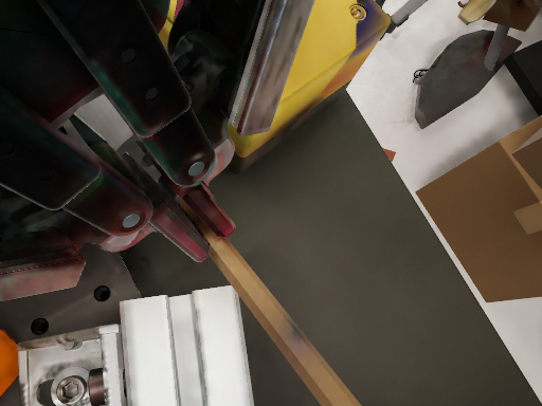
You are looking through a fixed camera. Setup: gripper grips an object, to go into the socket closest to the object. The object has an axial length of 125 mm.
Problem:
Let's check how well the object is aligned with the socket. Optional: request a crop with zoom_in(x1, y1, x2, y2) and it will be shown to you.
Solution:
zoom_in(110, 110, 250, 250)
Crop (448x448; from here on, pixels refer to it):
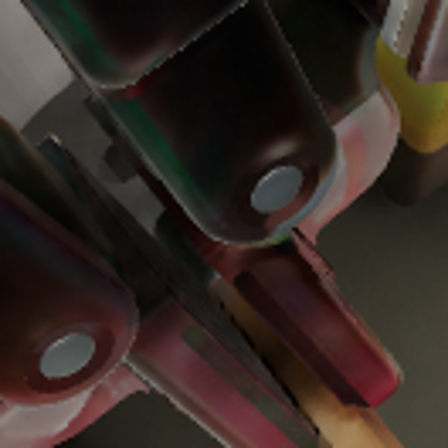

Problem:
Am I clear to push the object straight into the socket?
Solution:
No. Swing the object's rear end 16 deg farther from the camera, pivoting on its leading end. Shift the object 8.6 mm closer to the camera. Then guide it straight in.

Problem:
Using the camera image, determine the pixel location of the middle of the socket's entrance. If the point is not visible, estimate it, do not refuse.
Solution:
[131, 156]

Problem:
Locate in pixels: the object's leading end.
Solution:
[179, 222]

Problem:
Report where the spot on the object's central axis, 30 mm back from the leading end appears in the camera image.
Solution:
[314, 397]

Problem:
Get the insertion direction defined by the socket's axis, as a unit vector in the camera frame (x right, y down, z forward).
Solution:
[-0.61, -0.71, 0.34]

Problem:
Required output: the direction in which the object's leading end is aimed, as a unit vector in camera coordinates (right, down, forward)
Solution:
[-0.56, -0.59, 0.58]

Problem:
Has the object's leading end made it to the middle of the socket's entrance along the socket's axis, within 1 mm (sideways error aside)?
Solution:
no

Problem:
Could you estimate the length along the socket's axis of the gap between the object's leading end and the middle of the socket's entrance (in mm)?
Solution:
4.7 mm

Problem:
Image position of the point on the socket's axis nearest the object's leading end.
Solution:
[155, 187]

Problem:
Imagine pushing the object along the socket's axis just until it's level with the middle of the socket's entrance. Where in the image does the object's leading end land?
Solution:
[156, 192]

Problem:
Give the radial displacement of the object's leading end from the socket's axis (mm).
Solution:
8.6 mm
